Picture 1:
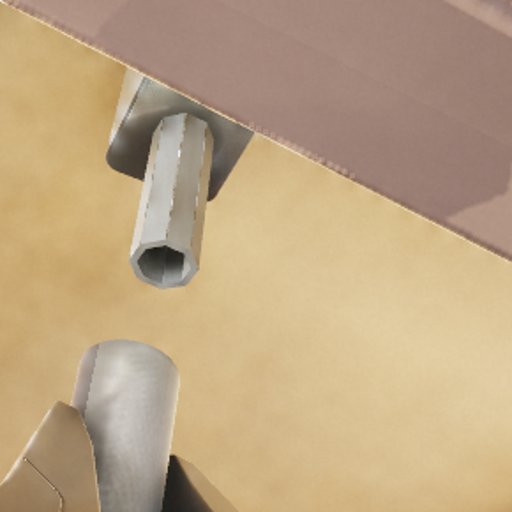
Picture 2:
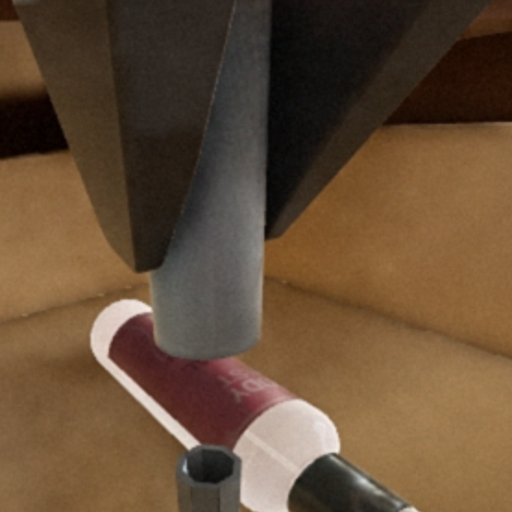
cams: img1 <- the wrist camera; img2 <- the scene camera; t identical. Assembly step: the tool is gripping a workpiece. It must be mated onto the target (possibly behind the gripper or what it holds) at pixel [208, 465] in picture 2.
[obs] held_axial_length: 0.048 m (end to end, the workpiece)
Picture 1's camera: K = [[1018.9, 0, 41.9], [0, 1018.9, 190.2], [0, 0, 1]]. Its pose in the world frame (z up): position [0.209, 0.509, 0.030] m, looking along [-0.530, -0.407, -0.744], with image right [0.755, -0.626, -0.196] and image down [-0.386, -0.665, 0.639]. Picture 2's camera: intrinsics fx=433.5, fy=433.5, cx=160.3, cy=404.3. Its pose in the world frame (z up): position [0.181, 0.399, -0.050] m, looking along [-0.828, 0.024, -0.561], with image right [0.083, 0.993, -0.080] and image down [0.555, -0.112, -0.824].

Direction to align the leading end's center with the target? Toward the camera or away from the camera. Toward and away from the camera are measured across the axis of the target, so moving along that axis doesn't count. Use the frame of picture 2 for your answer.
Toward

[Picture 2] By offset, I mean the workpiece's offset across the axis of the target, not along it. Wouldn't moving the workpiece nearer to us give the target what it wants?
Yes

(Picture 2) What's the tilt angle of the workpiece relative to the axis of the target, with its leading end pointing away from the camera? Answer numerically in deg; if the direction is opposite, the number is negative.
-1

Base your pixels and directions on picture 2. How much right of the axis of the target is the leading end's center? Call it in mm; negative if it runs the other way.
0

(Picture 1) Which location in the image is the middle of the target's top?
(163,265)

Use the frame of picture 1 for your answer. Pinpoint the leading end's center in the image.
(129,373)

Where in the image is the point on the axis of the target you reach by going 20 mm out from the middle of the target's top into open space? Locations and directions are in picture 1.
(151,346)

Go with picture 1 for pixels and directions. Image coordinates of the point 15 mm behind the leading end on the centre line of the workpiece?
(115,447)

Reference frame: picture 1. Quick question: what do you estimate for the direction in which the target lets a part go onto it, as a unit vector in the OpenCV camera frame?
[0.20, -0.64, 0.74]

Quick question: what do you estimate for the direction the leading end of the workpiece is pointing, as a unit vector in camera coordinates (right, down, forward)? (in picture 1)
[0.20, -0.65, 0.73]

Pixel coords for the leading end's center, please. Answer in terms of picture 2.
(207,335)

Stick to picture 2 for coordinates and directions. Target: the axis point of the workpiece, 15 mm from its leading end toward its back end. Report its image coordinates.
(204,239)

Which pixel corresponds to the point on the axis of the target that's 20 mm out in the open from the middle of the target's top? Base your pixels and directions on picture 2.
(206,374)

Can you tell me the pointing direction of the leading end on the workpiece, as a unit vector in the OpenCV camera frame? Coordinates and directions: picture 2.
[0.09, 0.83, 0.55]

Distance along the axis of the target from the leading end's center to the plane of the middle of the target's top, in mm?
25 mm

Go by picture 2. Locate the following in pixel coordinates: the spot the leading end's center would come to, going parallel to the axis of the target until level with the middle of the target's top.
(209,454)

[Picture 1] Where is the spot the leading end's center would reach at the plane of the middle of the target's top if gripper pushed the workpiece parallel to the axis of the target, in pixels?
(147,268)
